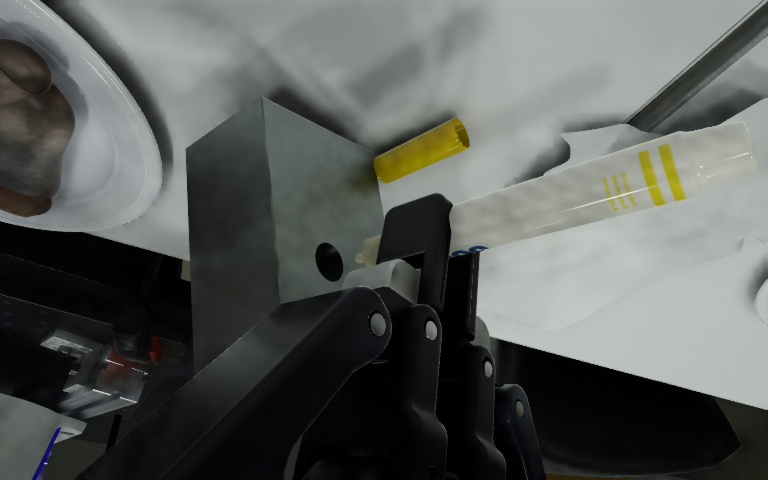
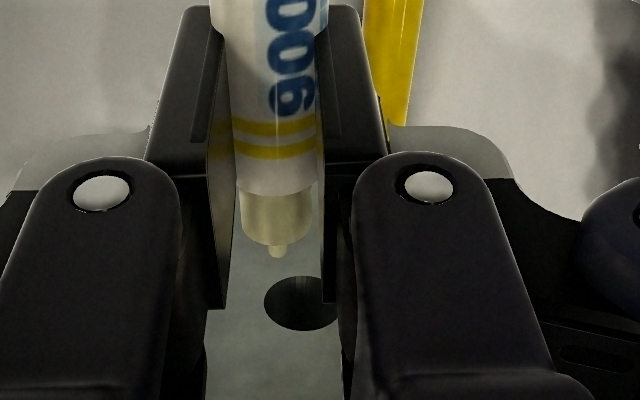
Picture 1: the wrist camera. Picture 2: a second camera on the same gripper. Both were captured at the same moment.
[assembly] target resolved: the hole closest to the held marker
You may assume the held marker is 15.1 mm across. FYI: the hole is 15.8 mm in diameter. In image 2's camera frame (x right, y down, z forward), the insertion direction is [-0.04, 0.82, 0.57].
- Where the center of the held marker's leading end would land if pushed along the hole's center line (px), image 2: [277, 331]
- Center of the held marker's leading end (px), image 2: [277, 255]
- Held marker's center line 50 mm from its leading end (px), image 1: [483, 222]
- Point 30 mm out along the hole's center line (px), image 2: [307, 174]
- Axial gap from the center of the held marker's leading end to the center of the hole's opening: 18.7 mm
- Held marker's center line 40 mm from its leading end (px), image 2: [270, 40]

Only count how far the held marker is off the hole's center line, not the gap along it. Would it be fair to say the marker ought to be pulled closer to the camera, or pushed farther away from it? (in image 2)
pushed

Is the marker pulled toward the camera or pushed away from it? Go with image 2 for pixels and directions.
pulled
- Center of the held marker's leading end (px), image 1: [355, 259]
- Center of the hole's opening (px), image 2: [303, 302]

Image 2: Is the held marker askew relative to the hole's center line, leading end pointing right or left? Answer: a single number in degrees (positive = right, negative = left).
+1

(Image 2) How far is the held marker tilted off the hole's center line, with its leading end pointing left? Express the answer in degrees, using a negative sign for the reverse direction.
-1

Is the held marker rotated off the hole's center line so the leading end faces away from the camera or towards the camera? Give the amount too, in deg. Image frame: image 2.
Away, 5 degrees
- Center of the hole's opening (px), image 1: [329, 262]
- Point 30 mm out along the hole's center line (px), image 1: [391, 238]
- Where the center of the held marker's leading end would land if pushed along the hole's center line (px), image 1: [317, 273]
